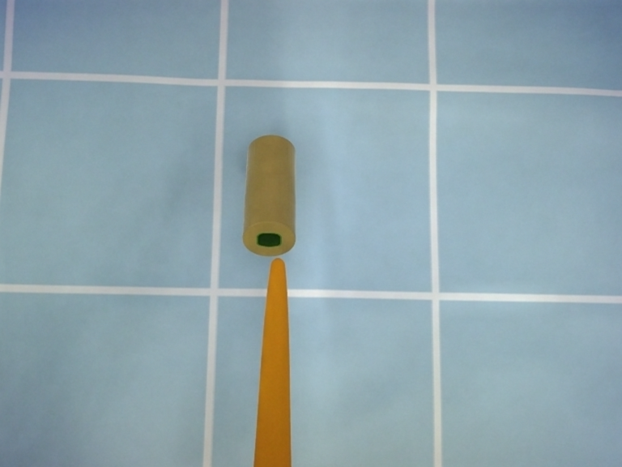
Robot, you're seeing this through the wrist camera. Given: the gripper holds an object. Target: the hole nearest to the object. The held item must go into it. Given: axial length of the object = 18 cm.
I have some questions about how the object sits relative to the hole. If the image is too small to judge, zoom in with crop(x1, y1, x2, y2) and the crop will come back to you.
crop(190, 180, 340, 330)
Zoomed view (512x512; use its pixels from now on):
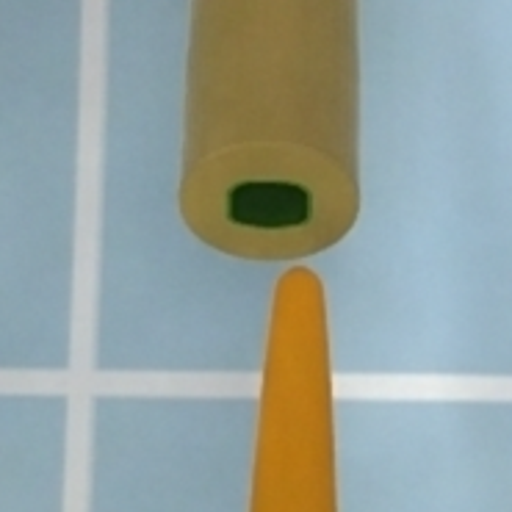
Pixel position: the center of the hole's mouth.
(269,205)
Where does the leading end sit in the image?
(299,269)
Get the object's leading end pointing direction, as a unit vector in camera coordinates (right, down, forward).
[-0.01, -0.77, 0.63]
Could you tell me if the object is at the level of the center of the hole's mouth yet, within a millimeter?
no
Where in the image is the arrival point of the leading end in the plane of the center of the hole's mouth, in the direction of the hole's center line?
(301,191)
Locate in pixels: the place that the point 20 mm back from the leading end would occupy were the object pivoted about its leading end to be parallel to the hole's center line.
(296,467)
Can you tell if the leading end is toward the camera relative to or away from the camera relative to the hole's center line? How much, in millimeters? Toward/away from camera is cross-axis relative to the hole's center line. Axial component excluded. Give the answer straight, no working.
toward, 2.1 mm
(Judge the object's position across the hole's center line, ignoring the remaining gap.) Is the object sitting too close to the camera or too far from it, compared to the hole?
Too close
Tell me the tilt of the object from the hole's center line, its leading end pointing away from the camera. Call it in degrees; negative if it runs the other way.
-1
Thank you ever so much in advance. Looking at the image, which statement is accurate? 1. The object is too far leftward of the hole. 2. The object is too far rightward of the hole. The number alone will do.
2
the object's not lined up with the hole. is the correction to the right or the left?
to the left
